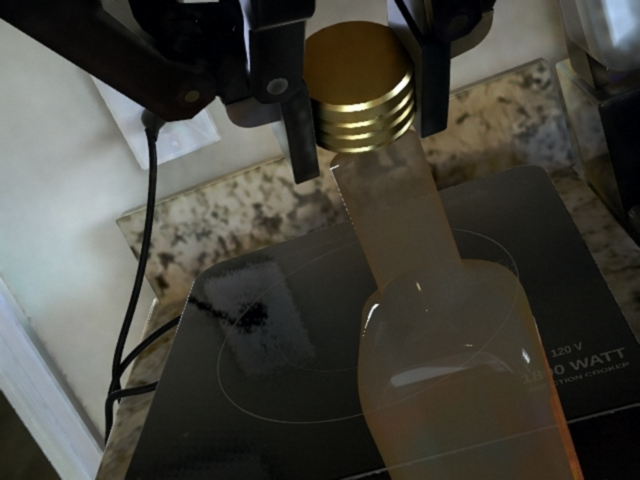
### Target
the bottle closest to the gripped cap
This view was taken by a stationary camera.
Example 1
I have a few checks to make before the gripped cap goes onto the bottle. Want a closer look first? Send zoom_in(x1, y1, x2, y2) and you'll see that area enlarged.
zoom_in(280, 20, 480, 220)
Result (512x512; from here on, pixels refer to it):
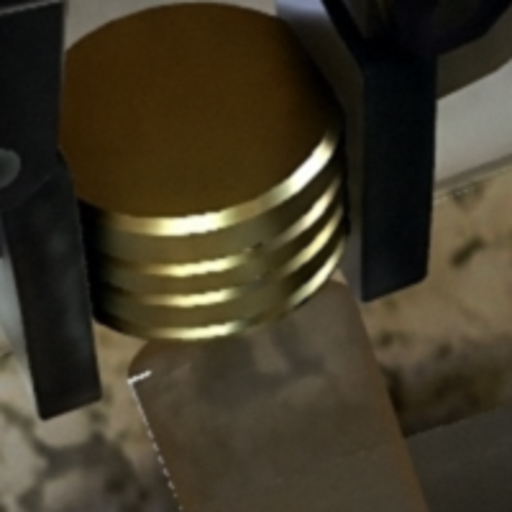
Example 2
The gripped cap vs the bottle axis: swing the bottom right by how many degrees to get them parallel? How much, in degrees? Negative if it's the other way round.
9
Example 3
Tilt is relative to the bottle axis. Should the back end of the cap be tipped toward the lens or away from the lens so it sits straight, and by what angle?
Away from the lens, 30°
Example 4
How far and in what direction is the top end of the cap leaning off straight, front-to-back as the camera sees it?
30° toward the camera
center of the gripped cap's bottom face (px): x=197, y=227
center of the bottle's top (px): x=240, y=334
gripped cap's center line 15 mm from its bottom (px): x=182, y=118
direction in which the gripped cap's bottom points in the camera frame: [0.13, 0.56, 0.82]
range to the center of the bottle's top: 21.8 cm
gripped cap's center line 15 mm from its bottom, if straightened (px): x=145, y=89
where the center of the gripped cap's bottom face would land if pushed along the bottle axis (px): x=237, y=334
